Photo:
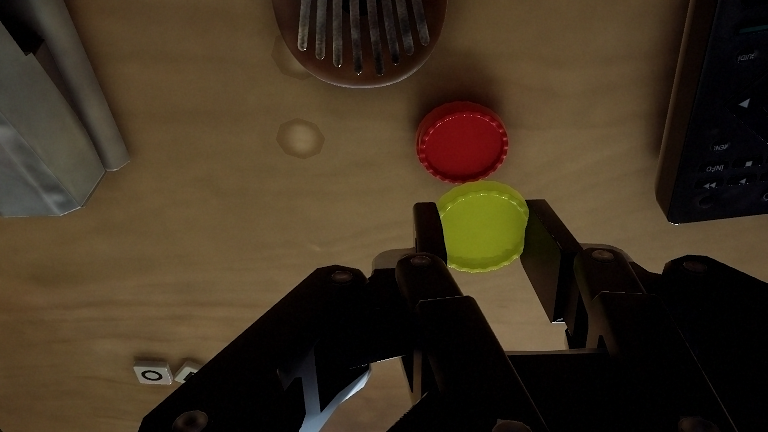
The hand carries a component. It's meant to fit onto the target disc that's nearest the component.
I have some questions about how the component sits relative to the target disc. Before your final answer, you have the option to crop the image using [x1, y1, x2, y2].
[330, 20, 600, 290]
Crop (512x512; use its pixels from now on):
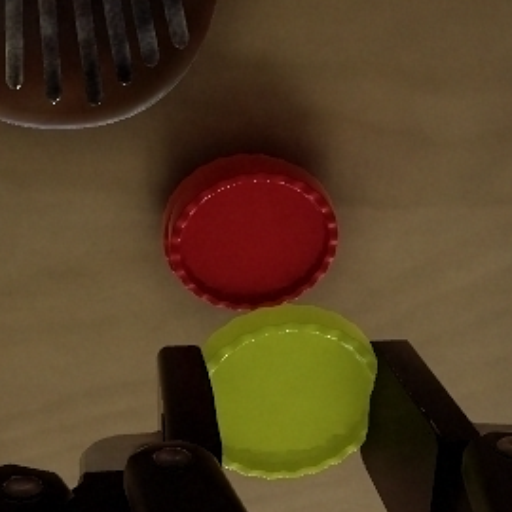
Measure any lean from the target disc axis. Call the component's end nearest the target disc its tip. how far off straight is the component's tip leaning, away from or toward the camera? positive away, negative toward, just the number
+6°
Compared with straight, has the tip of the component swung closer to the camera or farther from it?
farther
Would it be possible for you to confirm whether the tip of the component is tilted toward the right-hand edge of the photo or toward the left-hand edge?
It is tilted toward the left-hand edge.
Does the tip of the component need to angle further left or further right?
Further right
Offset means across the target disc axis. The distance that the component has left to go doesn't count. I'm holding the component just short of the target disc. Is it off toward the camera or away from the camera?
It's off away from the camera.
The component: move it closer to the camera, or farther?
Closer
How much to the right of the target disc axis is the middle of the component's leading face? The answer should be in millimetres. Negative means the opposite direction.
0.6
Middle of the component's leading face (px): (281, 383)
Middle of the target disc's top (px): (253, 246)
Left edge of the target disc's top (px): (170, 262)
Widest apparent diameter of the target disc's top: 171 px
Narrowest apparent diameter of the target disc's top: 137 px
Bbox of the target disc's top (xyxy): [169, 173, 339, 311]
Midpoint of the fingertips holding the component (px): (280, 395)
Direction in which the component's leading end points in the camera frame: [-0.01, -0.58, 0.82]
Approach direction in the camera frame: [0.01, -0.67, 0.74]
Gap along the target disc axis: 34.6 mm
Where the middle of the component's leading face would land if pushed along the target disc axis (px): (259, 261)
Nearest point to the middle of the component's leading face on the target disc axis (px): (274, 368)
